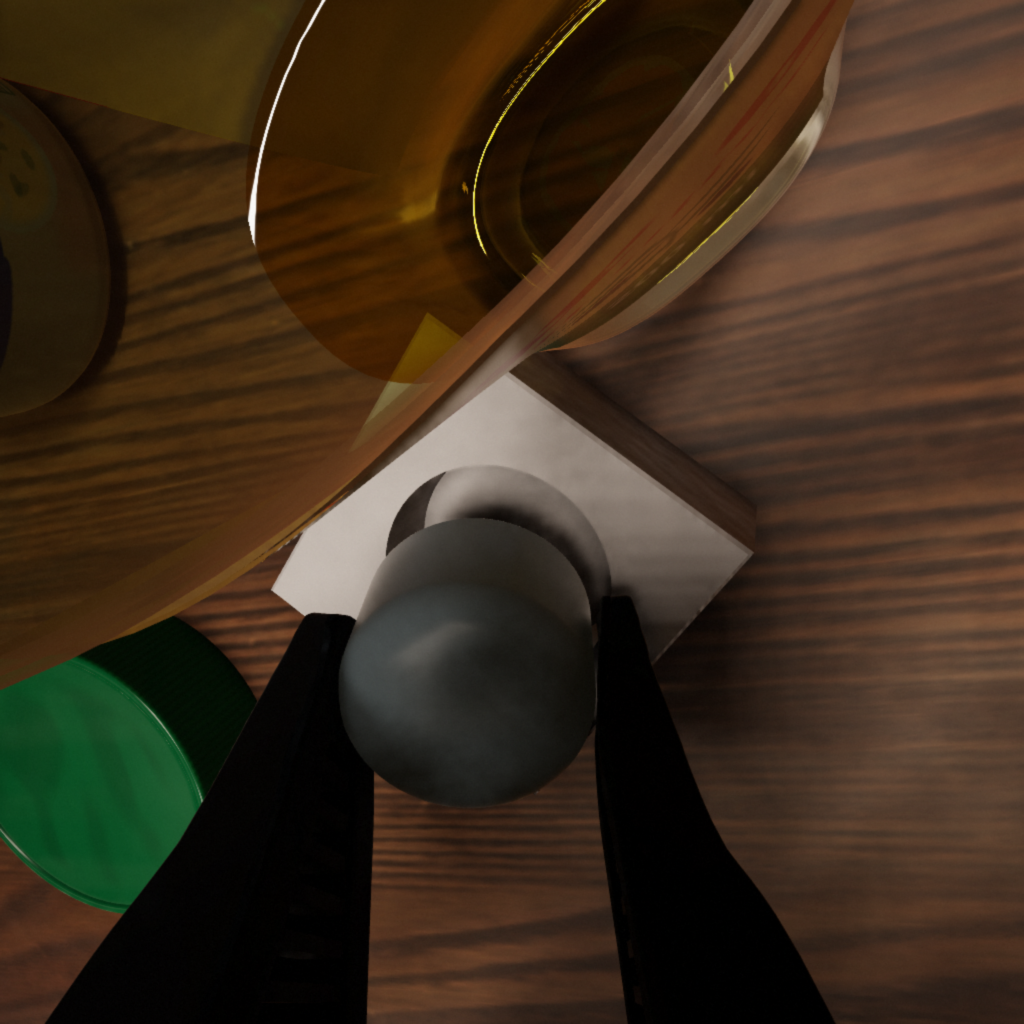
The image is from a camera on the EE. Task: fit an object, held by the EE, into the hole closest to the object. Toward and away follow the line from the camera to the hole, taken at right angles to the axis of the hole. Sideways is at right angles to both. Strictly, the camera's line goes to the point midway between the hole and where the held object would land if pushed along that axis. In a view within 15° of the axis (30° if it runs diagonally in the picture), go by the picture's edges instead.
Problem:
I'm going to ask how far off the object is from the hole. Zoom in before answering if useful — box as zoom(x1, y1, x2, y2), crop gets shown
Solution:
zoom(170, 420, 680, 930)
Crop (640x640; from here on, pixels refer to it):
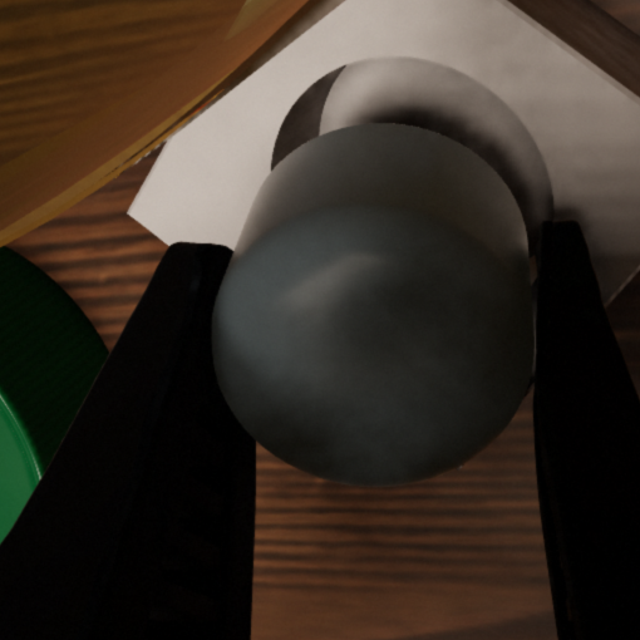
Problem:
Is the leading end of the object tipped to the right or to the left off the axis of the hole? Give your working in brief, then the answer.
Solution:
Leading end at (386, 252)
20 mm back along its center line: (371, 351)
If it were straight, that would be at (320, 335)
The difference has a component of 49.9 px to the right
At about 9.85 px/mm, that's 49.9 / 9.85 = 5.1 mm
Its tail end leans asin(5.1 / 20) = 15° that way, so its leading end points to the left
So: Left
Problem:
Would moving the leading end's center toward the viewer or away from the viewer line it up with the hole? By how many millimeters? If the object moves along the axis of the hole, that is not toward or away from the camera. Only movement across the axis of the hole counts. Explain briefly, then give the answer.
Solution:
Leading end at (386, 252), hole at (406, 201)
Gap along the axis ≈ 5.9 mm
Pushed straight in, it lands at (402, 232)
Its miss has a component of 27.0 px away from the viewer
Scale that way ≈ 6.94 px/mm
Offset = 27.0 / 6.94 = 3.9 mm
So: 3.9 mm toward
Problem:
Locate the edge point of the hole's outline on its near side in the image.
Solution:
(494, 93)
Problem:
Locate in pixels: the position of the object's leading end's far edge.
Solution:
(311, 348)
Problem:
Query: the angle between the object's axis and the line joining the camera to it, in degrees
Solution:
30
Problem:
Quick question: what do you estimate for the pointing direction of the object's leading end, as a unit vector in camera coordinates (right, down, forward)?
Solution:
[0.04, -0.38, 0.93]
